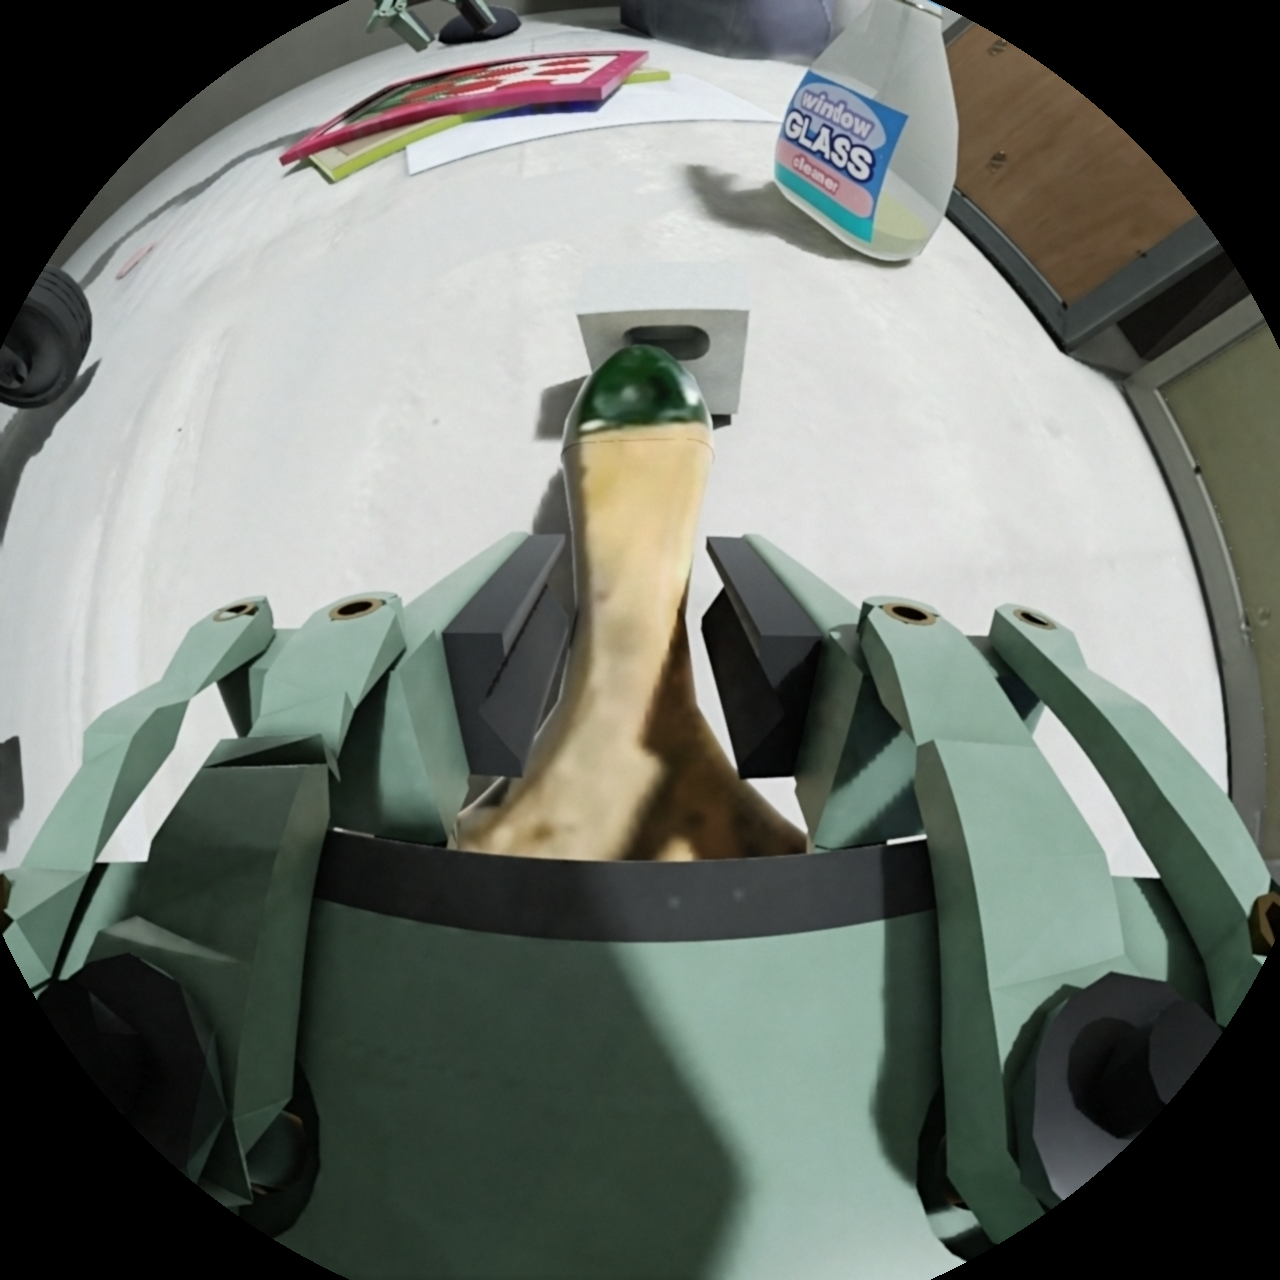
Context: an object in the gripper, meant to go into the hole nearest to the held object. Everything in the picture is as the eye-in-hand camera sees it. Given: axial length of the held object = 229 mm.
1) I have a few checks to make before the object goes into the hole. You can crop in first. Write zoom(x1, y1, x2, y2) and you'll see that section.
zoom(490, 300, 830, 640)
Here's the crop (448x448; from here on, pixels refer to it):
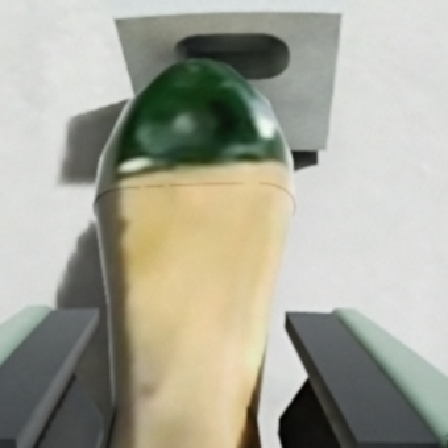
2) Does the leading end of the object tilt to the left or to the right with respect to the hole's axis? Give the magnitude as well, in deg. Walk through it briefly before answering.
Leading end at (199, 64)
50 mm back along its center line: (191, 247)
If it were straight, that would be at (188, 256)
The difference has a component of 2.8 px to the right
At about 5.58 px/mm, that's 2.8 / 5.58 = 0.5 mm
Its tail end leans asin(0.5 / 50) = 1° that way, so its leading end points to the left
Final answer: Left, 1°
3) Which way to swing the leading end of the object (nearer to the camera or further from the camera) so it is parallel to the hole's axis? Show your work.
If it were straight, the object would be seen about 44° from end-on
It's seen about 41° from end-on
Its tail end leans 44 - 41 = 3° nearer to the camera, so its leading end points further from the camera
Final answer: Nearer
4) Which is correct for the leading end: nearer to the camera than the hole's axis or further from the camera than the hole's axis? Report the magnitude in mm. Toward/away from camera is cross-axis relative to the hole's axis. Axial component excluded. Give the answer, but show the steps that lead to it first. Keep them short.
Leading end at (199, 64), hole at (231, 57)
Gap along the axis ≈ 1.2 mm
Pushed straight in, it lands at (199, 60)
Its miss has a component of 4.6 px further from the camera
Scale that way ≈ 3.12 px/mm
Offset = 4.6 / 3.12 = 1.5 mm
Final answer: Further, 1.5 mm
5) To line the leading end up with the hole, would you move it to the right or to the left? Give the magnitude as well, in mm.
Right, 6.9 mm
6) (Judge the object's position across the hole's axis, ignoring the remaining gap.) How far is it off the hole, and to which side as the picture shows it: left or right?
6.9 mm to the left
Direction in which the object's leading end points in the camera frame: [0.03, -0.97, 0.26]
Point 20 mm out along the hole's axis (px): (230, 122)
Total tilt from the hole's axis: 4°
